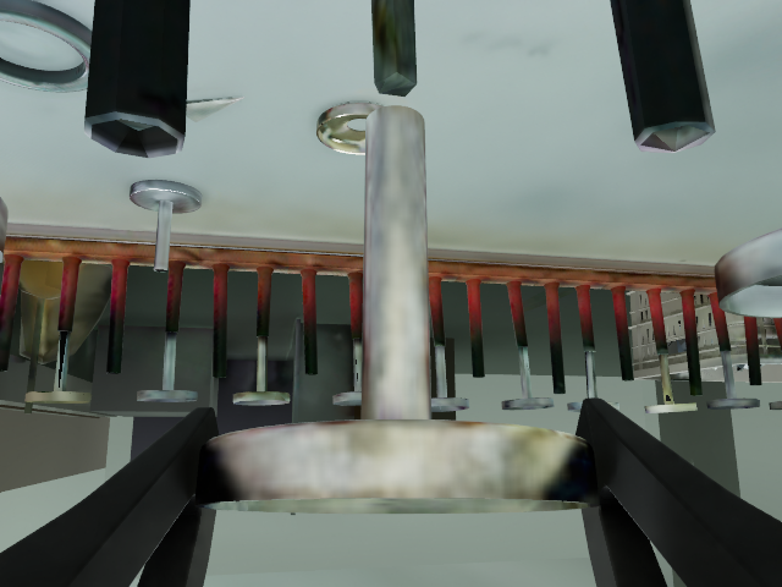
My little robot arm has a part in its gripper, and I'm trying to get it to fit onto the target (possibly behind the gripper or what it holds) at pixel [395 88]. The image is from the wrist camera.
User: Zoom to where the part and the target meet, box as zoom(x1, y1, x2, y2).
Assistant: zoom(300, 50, 530, 280)
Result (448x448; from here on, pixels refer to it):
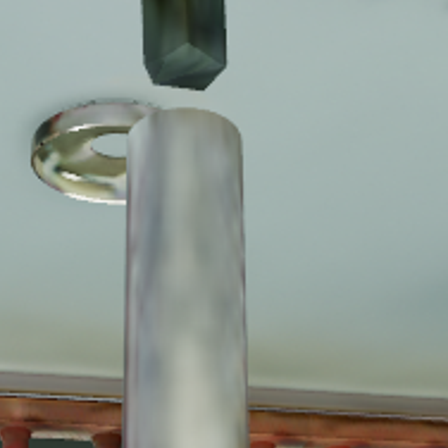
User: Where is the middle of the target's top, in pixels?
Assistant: (185, 74)
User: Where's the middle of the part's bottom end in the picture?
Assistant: (184, 143)
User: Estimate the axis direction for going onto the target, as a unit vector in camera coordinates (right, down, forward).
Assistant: [0.00, -0.98, 0.22]
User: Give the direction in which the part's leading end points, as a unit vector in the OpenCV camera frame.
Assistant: [0.00, -0.94, 0.35]
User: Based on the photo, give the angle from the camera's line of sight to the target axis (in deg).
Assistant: 60 degrees
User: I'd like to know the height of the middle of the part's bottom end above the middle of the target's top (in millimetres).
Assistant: 7.0 mm
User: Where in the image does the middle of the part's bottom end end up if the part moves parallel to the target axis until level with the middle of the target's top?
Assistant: (184, 84)
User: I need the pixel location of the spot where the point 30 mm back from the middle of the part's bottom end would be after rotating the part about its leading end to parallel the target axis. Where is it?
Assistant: (185, 414)
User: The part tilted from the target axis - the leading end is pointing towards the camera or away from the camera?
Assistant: away
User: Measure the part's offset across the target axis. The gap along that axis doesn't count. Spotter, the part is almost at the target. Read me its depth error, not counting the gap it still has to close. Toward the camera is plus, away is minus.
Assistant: -2.1 mm
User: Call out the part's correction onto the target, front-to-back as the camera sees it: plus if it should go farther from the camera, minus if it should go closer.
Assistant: -2.1 mm
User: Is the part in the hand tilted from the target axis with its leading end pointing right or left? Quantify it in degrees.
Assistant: 0 degrees
